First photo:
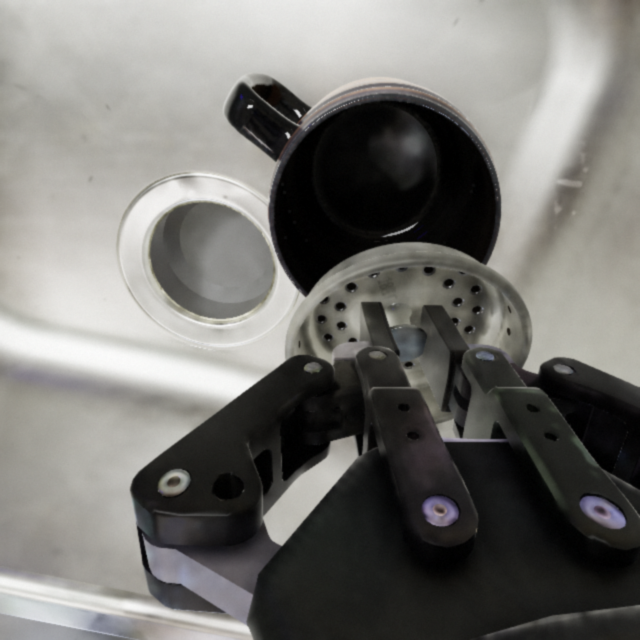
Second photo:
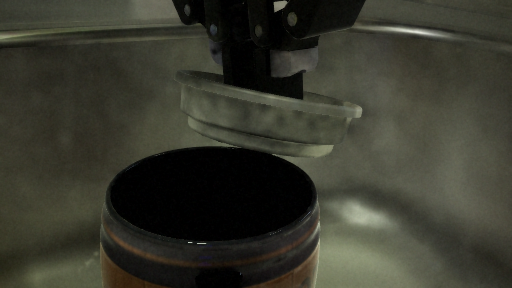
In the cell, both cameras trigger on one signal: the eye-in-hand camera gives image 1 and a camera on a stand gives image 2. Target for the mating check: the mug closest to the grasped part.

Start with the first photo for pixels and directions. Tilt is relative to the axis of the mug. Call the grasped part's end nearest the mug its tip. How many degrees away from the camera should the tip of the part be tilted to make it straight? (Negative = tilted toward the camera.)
15°
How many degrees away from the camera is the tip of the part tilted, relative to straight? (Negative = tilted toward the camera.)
-15°
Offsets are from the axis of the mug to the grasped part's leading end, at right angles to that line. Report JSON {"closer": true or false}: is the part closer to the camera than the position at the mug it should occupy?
{"closer": false}
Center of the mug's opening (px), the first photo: [383, 224]
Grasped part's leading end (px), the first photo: [398, 312]
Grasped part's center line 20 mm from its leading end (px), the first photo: [404, 351]
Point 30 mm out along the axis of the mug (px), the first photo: [388, 251]
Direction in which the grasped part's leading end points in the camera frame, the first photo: [0.01, -0.68, 0.73]
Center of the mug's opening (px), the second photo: [213, 185]
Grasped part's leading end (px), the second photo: [258, 140]
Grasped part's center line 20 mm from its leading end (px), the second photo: [267, 96]
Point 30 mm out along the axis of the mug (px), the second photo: [214, 116]
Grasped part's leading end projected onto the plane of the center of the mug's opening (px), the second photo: [257, 161]
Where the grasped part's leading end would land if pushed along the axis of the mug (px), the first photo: [396, 301]
